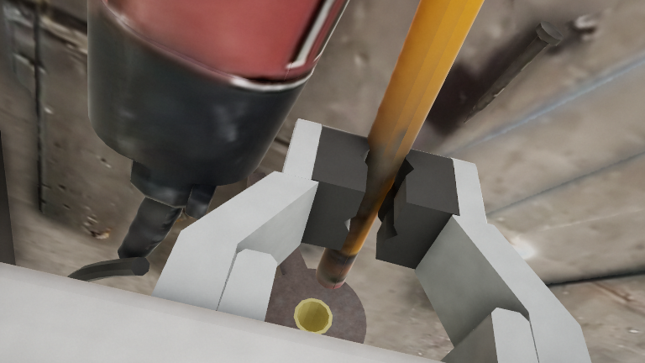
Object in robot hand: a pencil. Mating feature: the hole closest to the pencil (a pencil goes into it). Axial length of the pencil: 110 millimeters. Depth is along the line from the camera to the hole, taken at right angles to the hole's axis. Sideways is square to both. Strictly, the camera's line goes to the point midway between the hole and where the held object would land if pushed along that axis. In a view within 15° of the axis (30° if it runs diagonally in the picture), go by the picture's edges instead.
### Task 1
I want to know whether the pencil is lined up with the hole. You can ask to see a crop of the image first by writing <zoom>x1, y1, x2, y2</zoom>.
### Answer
<zoom>190, 143, 410, 363</zoom>
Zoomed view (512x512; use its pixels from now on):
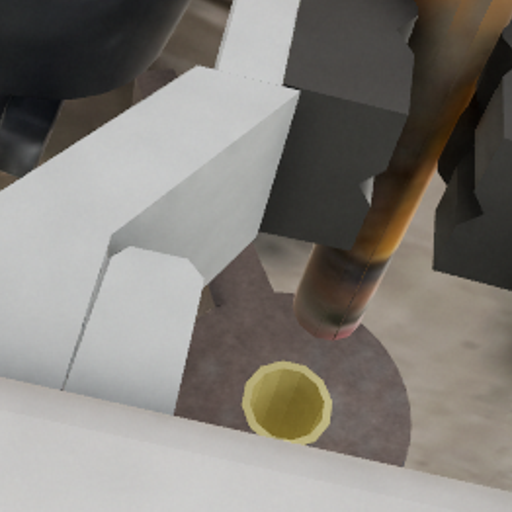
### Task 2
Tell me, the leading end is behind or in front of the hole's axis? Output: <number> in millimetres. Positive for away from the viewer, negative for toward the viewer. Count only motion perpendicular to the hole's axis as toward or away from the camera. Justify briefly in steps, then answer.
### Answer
Leading end at (323, 316), hole at (287, 403)
Gap along the axis ≈ 32.1 mm
Pushed straight in, it lands at (276, 429)
Its miss has a component of 28.6 px toward the viewer
Scale that way ≈ 6.54 px/mm
Offset = 28.6 / 6.54 = 4.4 mm
=> -4.4
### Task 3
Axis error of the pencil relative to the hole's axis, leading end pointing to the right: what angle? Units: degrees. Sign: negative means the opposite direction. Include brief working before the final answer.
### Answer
Leading end at (323, 316)
50 mm back along its center line: (453, 20)
If it were straight, that would be at (448, 18)
The difference has a component of 6.2 px to the right
At about 12.03 px/mm, that's 6.2 / 12.03 = 0.5 mm
Its rear end leans asin(0.5 / 50) = 1° that way, so its leading end points to the left
=> -1
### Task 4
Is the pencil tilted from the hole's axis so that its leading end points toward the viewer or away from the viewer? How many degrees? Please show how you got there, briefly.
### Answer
Leading end at (323, 316)
50 mm back along its center line: (453, 20)
If it were straight, that would be at (448, 18)
The difference has a component of 0.2 px toward the viewer
At about 7.78 px/mm, that's 0.2 / 7.78 = 0.0 mm
Its rear end leans asin(0.0 / 50) = 0° that way
=> 0°
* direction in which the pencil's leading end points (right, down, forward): [-0.21, 0.65, 0.73]
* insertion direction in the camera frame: [-0.20, 0.66, 0.73]
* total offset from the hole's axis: 4.4 mm
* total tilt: 1°
